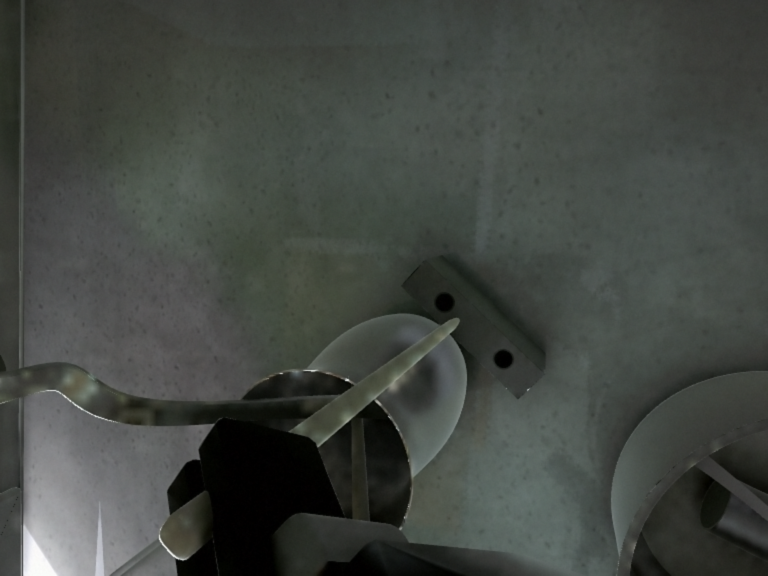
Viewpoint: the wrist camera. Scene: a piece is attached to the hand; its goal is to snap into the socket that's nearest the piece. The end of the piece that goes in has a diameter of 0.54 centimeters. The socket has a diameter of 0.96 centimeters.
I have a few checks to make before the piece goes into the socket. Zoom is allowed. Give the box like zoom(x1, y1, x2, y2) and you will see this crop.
zoom(410, 280, 510, 380)
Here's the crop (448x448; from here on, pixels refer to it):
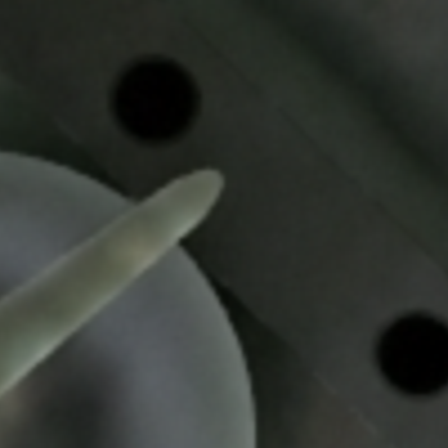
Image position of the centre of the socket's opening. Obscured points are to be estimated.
[154, 101]
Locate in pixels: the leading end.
[213, 180]
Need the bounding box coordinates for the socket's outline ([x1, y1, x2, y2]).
[114, 61, 193, 140]
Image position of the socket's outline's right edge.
[194, 102]
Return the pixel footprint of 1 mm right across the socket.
8.2
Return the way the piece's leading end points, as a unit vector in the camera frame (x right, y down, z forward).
[0.30, -0.09, 0.95]
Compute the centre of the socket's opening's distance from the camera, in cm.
31.3 cm
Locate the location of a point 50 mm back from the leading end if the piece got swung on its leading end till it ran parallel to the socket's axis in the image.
[137, 257]
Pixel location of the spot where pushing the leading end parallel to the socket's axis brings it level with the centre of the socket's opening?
[225, 167]
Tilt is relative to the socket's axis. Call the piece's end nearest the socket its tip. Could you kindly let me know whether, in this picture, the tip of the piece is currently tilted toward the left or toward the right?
The tip is tilted toward the right.
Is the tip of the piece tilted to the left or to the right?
The tip is tilted to the right.
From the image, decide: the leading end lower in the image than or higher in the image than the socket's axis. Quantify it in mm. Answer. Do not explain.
Lower, 8 mm
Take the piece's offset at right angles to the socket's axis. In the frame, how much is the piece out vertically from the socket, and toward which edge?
8 mm, toward the bottom edge
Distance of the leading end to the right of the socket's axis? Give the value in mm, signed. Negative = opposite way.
9
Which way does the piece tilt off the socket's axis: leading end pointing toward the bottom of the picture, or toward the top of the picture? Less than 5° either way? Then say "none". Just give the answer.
none
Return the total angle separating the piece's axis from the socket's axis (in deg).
2°
